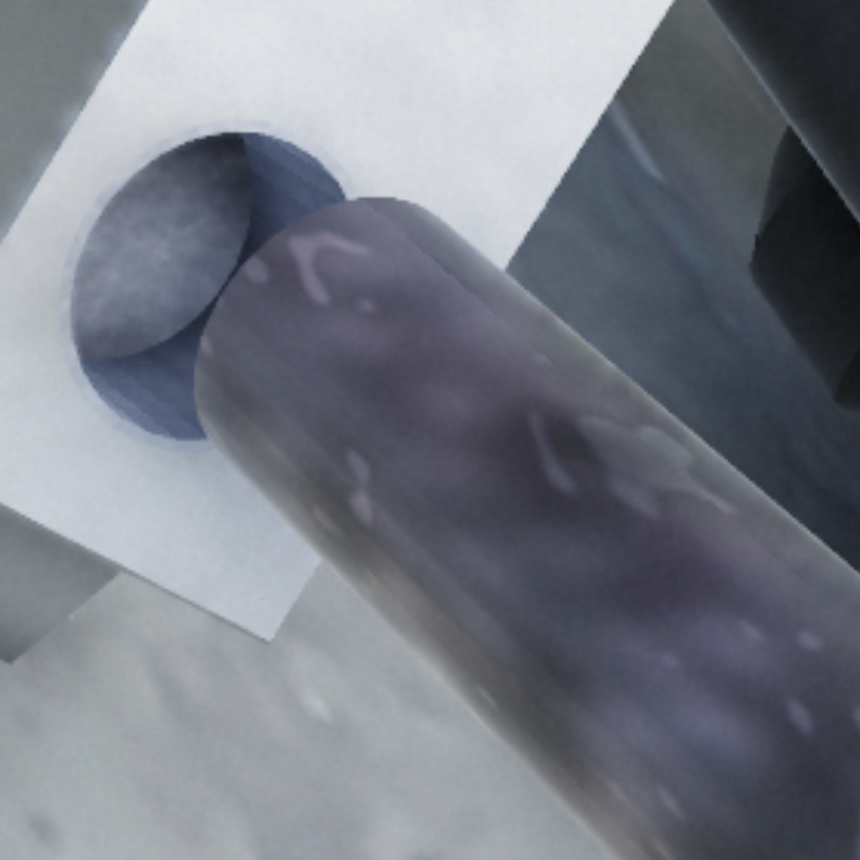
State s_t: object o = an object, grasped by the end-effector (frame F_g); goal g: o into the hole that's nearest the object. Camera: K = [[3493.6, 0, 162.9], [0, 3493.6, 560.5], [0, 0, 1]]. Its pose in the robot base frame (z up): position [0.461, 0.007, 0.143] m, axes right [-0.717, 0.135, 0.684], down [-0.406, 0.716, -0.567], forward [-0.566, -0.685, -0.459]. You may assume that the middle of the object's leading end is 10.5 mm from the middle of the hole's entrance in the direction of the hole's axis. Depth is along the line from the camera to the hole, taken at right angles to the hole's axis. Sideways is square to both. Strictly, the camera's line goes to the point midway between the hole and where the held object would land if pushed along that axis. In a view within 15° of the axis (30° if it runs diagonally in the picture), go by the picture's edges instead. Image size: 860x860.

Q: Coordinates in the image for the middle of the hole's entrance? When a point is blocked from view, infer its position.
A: (218, 288)

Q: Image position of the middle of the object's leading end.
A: (331, 337)

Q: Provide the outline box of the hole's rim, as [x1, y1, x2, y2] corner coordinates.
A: [71, 132, 361, 439]

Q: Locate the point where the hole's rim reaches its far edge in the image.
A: (327, 364)

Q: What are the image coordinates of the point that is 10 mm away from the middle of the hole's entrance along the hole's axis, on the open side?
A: (275, 328)

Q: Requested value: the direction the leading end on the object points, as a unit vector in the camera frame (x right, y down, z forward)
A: [-0.46, -0.52, 0.72]

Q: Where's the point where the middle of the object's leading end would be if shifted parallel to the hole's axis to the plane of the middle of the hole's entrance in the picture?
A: (270, 295)

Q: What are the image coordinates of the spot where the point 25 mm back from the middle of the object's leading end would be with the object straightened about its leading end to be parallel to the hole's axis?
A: (492, 450)

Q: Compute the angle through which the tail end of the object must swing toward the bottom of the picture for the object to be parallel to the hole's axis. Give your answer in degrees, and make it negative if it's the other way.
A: -6

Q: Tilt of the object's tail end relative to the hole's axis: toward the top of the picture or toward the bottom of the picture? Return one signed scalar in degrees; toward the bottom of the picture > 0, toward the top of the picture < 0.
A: 6

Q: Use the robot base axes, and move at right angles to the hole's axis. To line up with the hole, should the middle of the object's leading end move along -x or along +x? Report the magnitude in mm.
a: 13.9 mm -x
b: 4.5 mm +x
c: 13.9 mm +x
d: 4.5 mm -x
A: b

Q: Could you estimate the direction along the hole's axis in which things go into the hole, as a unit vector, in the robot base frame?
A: [0.00, -0.89, -0.45]

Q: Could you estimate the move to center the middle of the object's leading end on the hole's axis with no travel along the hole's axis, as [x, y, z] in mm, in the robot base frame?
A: [4.5, 0.8, -1.6]

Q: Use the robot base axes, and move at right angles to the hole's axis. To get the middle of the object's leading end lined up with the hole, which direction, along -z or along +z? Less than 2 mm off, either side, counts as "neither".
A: neither

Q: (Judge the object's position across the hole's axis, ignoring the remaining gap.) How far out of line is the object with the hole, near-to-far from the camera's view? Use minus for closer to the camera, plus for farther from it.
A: +4.5 mm

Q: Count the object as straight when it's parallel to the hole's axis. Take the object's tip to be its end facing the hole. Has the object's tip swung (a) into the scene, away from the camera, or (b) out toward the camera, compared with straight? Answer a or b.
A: b

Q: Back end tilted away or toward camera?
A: away

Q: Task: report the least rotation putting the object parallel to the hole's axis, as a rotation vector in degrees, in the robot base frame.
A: [6, 4, -7]

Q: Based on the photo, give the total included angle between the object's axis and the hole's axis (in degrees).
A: 10
